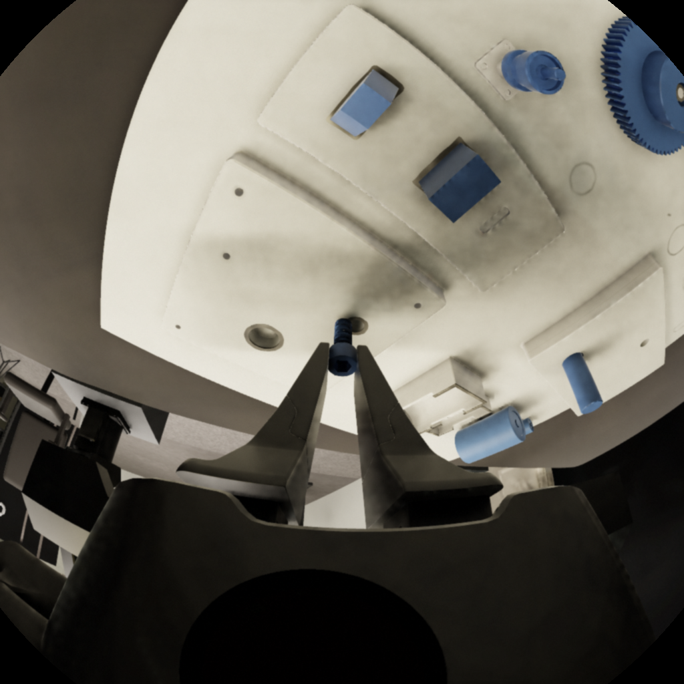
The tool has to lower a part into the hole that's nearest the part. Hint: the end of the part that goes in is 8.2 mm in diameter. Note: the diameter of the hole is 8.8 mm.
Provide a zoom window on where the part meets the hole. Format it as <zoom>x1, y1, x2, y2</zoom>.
<zoom>280, 300, 380, 400</zoom>
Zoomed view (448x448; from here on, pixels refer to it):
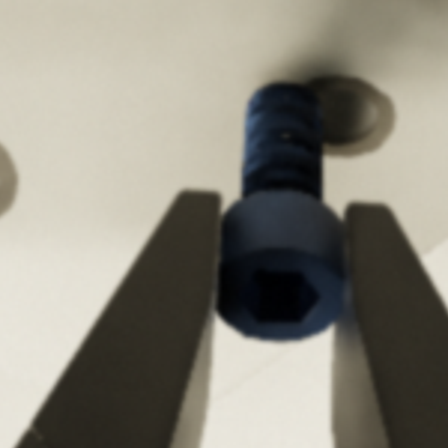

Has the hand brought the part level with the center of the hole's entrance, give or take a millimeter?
Yes

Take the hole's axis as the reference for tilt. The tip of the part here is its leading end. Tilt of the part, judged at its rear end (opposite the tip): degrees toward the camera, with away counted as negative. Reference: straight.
8°

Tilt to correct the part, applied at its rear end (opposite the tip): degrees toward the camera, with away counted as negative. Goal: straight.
-8°
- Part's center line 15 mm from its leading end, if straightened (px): (279,216)

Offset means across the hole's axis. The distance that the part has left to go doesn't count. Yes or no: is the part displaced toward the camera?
Yes

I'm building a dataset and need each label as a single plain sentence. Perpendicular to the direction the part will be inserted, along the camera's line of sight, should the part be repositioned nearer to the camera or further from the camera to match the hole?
It should be repositioned further from the camera.
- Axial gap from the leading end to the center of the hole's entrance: 1 mm
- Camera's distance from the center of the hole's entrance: 14.6 cm
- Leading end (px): (284,108)
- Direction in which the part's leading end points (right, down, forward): [0.02, -0.66, 0.75]

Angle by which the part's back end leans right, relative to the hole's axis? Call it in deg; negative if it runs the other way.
1
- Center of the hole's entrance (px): (337,118)
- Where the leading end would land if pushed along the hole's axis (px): (284,102)
